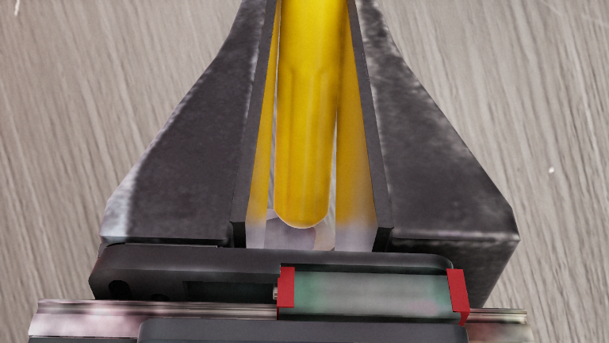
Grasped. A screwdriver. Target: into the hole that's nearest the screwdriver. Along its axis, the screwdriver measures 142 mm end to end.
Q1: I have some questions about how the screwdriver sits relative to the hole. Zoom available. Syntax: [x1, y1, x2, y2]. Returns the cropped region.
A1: [140, 0, 450, 310]
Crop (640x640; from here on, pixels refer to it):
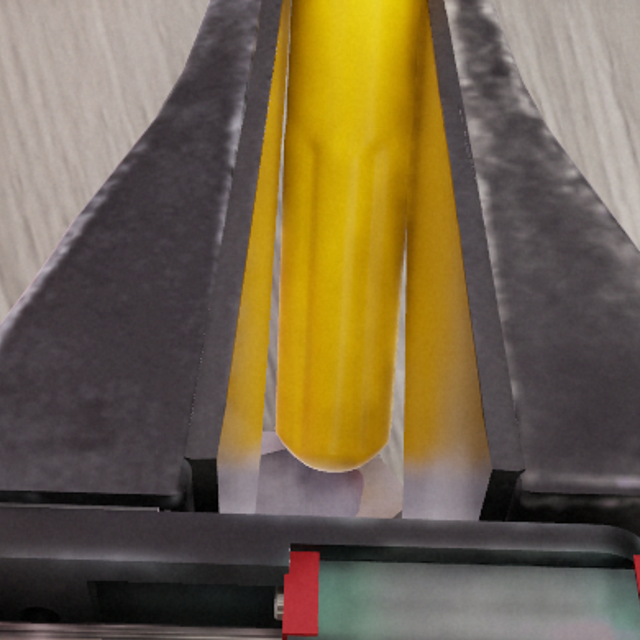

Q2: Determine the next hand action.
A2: Swing the screwdriver's rear end 4.0° to the left and 3.7° nearer to the camera, pivoting on its leading end. Shift the screwdriver 6.4 mm to the left and 2.7 mm nearer to the camera. Then guide it straight in.
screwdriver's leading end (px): (332, 463)
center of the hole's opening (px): (287, 492)
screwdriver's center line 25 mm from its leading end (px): (340, 300)
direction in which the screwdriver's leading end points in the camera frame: [-0.05, 0.90, 0.43]
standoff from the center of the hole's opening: 2.7 mm
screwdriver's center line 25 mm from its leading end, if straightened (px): (327, 306)
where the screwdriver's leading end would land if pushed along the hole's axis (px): (332, 479)
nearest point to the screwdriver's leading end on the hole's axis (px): (287, 476)
